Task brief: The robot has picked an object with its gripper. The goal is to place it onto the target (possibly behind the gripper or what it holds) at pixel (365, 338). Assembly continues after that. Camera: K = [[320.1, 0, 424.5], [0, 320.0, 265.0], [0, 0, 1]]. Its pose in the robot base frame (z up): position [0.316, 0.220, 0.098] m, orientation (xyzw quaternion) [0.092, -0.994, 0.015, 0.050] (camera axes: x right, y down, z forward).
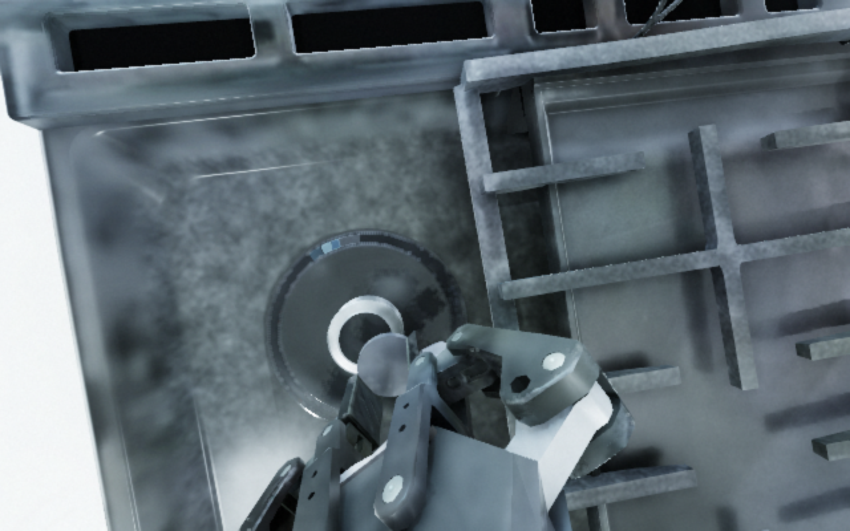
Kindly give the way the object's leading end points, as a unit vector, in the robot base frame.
[0.03, -0.17, -0.99]
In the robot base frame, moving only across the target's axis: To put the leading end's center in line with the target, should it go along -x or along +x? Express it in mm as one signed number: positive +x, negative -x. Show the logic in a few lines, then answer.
Move right ≈ -14.3 mm, along [-0.98, -0.18, 0.00]
Move toward the bottom of the picture ≈ -11.0 mm, along [-0.18, 0.98, 0.00]
x: -14.3 × -0.98 + -11.0 × -0.18 = 16.0 mm
Answer: 16.0
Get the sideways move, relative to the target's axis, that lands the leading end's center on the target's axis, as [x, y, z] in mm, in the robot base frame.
[16.0, -8.2, 0.0]
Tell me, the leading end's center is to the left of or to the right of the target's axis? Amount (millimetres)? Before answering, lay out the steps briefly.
Leading end at (390, 362), target at (365, 338)
Gap along the axis ≈ 11.8 mm
Pushed straight on, it lands at (390, 356)
Its miss has a component of 24.8 px right
Scale that way ≈ 1.74 px/mm
Offset = 24.8 / 1.74 = 14.3 mm
Answer: right, 14.3 mm
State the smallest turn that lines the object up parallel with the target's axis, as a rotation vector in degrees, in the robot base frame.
[10, 2, 0]
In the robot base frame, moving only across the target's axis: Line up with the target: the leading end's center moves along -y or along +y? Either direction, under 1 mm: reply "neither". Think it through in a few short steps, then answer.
Move right ≈ -14.3 mm, along [-0.98, -0.18, 0.00]
Move toward the bottom of the picture ≈ -11.0 mm, along [-0.18, 0.98, 0.00]
y: -14.3 × -0.18 + -11.0 × 0.98 = -8.2 mm
Answer: -y
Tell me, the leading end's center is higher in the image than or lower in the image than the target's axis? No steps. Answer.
lower
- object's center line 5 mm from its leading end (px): (390, 366)
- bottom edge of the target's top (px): (365, 366)
